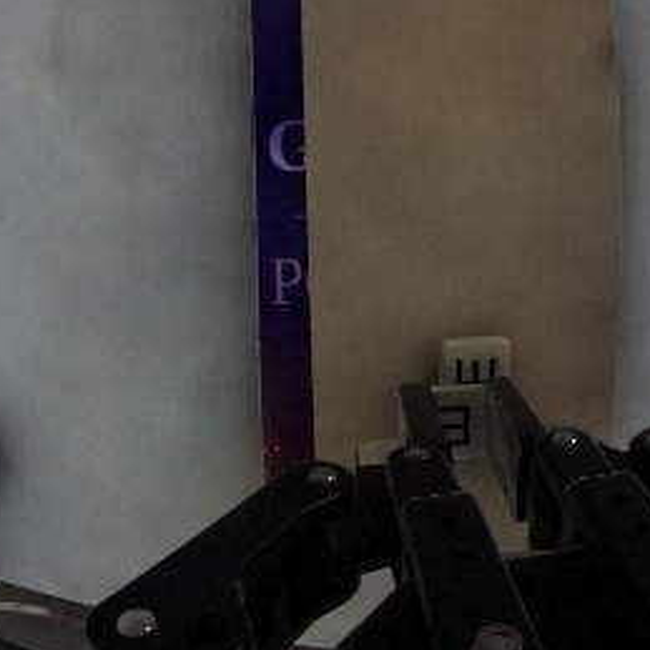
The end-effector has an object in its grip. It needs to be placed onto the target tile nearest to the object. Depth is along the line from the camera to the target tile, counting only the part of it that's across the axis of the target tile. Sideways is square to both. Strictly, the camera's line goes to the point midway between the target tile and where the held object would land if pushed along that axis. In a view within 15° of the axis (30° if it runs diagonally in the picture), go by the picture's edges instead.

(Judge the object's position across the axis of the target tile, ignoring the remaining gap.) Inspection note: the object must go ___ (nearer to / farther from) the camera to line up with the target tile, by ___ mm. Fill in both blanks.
Nearer to, 5.7 mm
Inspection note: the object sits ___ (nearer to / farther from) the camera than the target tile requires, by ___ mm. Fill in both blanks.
Farther from, 5.7 mm
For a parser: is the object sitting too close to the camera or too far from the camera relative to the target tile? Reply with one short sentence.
It is too far from the camera.
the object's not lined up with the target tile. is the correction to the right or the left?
to the right
